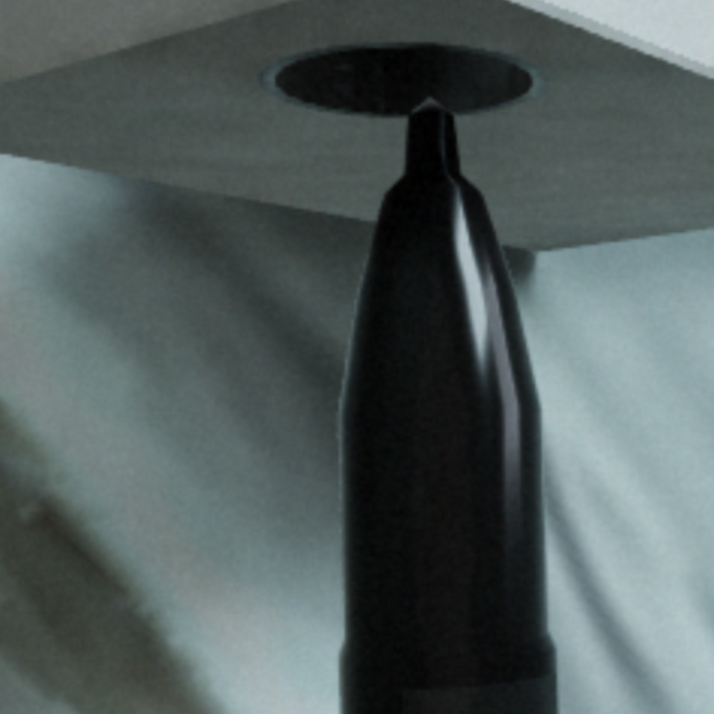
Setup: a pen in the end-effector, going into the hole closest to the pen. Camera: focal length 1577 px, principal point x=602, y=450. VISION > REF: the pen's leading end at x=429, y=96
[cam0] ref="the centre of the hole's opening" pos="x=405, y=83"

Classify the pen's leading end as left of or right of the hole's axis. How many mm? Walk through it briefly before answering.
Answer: Leading end at x=429, y=96, hole at x=405, y=83
Gap along the axis ≈ 0.7 mm
Pushed straight in, it lands at x=429, y=85
Its miss has a component of 24.5 px right
Scale that way ≈ 14.66 px/mm
Offset = 24.5 / 14.66 = 1.7 mm
Answer: 1.7 mm right
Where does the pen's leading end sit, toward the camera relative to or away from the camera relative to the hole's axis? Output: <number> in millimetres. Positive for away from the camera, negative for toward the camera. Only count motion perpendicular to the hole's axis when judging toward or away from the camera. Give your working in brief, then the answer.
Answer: Leading end at x=429, y=96, hole at x=405, y=83
Gap along the axis ≈ 0.7 mm
Pushed straight in, it lands at x=429, y=85
Its miss has a component of 2.0 px away from the camera
Scale that way ≈ 3.8 px/mm
Offset = 2.0 / 3.8 = 0.5 mm
Answer: 0.5
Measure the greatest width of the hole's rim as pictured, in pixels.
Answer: 259
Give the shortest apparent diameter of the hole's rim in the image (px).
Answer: 67
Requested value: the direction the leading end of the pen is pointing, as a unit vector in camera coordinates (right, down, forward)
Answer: [-0.03, -1.00, 0.02]
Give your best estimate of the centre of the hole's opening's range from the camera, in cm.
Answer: 11.2 cm
